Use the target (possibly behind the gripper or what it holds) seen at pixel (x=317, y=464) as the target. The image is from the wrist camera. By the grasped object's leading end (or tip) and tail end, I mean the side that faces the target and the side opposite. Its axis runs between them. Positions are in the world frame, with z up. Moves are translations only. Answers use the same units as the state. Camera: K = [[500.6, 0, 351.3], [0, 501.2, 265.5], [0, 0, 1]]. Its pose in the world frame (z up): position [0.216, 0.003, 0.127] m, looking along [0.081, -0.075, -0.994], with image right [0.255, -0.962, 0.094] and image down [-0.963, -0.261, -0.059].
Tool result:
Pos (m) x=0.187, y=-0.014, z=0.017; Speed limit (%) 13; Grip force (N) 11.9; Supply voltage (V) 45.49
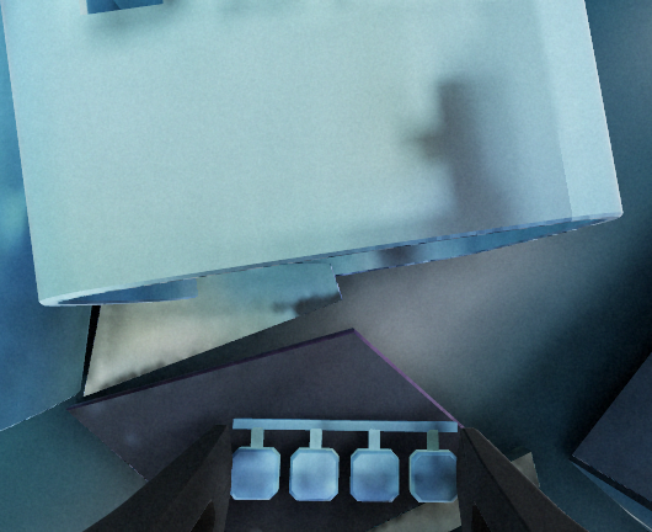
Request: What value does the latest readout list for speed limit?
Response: 13%
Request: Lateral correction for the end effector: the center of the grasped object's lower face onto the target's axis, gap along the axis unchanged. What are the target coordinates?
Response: x=0.182, y=-0.009, z=0.017
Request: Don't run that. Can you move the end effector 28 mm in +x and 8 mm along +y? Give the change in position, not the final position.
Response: x=0.028, y=0.008, z=0.000
